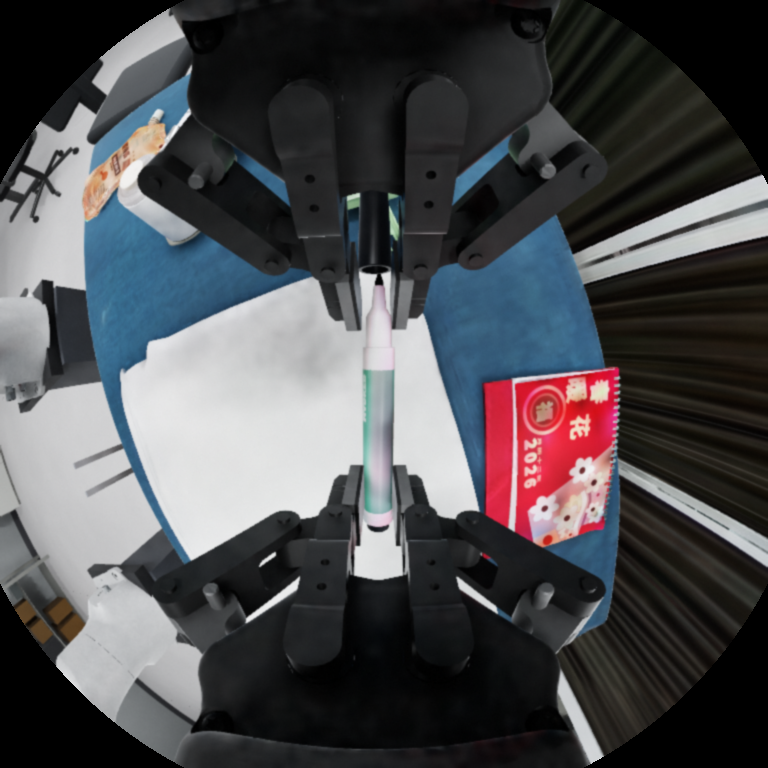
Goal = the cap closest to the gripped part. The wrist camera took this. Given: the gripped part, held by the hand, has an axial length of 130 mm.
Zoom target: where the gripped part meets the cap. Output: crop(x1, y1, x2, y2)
crop(320, 260, 420, 360)
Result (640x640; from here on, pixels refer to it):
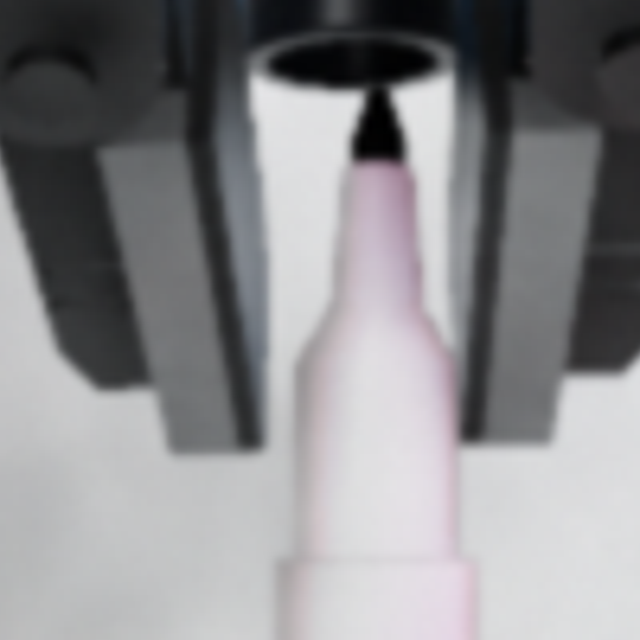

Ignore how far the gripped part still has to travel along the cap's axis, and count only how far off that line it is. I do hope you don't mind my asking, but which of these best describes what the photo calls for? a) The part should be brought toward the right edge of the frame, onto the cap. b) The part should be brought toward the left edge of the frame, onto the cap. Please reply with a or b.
b

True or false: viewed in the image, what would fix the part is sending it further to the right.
False

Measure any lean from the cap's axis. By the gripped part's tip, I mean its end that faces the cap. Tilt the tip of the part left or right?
Left

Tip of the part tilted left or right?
Right

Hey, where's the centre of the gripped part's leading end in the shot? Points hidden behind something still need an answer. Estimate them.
[378, 89]

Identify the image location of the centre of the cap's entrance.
[352, 63]

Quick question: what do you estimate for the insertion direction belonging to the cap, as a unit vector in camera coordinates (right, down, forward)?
[-0.02, -1.00, -0.09]

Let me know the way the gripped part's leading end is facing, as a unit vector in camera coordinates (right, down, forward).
[0.01, -0.99, -0.14]

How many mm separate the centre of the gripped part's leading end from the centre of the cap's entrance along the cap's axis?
2.0 mm

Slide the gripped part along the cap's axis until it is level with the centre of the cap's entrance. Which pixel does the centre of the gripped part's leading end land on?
[378, 63]

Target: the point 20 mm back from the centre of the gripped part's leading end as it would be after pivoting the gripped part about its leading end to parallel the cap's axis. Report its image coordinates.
[384, 359]

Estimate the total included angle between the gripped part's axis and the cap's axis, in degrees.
4
